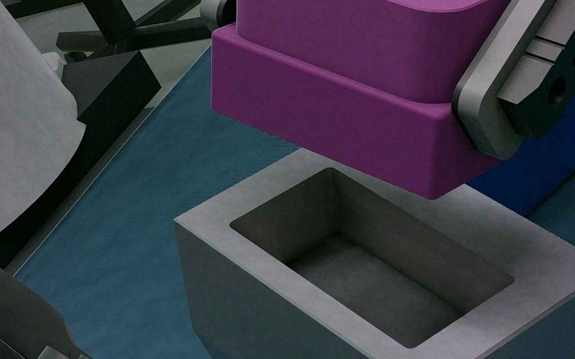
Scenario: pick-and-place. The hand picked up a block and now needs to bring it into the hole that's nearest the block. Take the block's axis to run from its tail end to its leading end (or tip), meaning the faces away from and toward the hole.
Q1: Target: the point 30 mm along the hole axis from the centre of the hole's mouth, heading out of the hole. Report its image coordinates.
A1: [356, 143]
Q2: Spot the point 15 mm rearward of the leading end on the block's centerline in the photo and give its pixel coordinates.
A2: [364, 67]
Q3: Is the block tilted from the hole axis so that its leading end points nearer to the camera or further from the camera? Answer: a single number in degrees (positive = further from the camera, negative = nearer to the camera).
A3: -8
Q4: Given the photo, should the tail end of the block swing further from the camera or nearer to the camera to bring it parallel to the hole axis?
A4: nearer
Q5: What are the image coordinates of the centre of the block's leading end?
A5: [361, 131]
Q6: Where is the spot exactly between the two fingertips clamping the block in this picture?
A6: [348, 78]
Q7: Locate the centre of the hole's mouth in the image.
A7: [367, 251]
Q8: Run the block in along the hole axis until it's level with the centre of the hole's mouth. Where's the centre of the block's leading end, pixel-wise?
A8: [371, 247]
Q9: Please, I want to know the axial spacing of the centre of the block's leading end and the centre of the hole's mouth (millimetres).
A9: 32.4
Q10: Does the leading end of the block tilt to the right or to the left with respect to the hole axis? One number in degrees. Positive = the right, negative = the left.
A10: -8
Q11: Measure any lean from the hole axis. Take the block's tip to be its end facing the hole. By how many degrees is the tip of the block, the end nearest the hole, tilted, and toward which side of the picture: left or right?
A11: 8° to the left
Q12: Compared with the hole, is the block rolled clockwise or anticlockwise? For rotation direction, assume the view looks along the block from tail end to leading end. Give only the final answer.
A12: anticlockwise
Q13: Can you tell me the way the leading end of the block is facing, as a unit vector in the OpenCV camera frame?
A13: [-0.03, 0.89, 0.46]
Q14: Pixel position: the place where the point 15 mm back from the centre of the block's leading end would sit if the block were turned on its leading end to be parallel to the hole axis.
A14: [355, 72]
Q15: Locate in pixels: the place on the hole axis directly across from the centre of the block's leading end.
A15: [356, 134]
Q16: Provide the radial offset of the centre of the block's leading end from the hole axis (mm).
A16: 1.7
